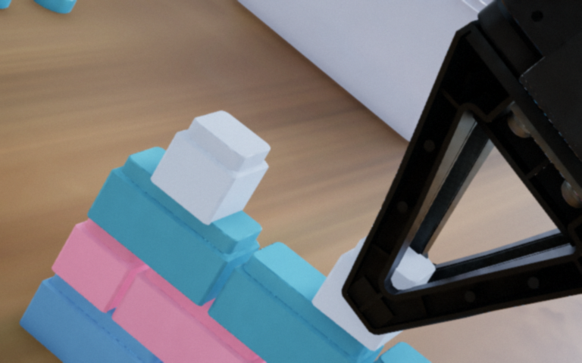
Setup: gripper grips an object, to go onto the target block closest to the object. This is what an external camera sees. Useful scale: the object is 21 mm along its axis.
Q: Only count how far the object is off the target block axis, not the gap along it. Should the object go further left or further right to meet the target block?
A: left
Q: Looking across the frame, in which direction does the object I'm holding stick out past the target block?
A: To the right.
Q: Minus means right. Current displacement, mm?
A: -11.3 mm
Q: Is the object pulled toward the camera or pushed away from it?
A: pulled
